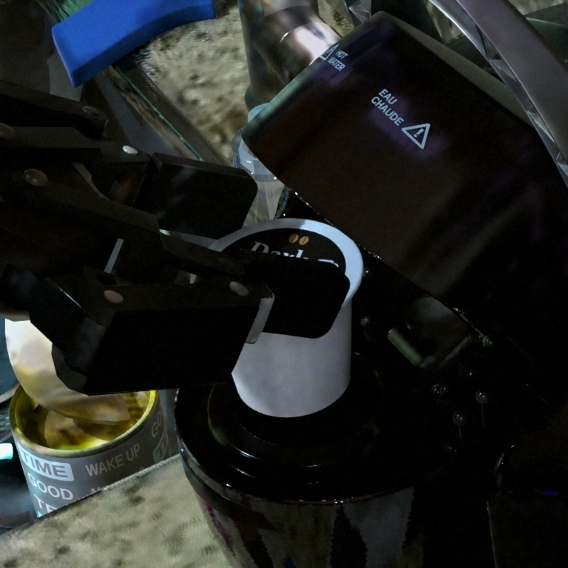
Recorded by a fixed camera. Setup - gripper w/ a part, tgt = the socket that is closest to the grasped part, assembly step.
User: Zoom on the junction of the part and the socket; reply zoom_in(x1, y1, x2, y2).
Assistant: zoom_in(150, 250, 430, 530)
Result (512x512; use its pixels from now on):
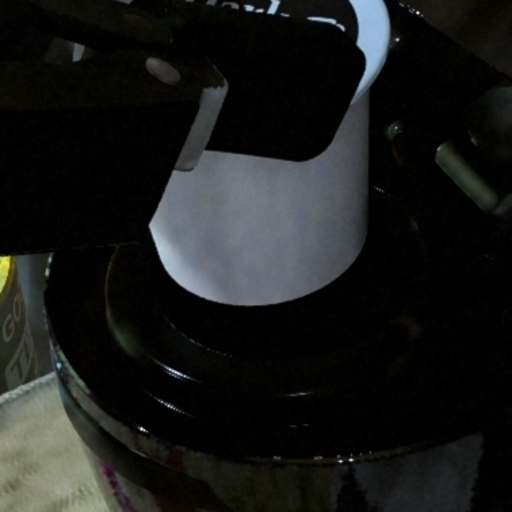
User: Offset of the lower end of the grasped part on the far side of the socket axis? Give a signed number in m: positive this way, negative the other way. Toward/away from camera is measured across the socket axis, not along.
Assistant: 0.0017
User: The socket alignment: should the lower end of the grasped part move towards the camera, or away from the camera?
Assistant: Towards
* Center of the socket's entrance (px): (288, 263)
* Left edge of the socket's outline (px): (152, 285)
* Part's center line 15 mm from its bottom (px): (252, 167)
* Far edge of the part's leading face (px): (252, 163)
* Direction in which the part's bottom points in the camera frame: [0.12, 0.76, 0.64]
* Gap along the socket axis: 0.0065 m
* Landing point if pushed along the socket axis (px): (267, 260)
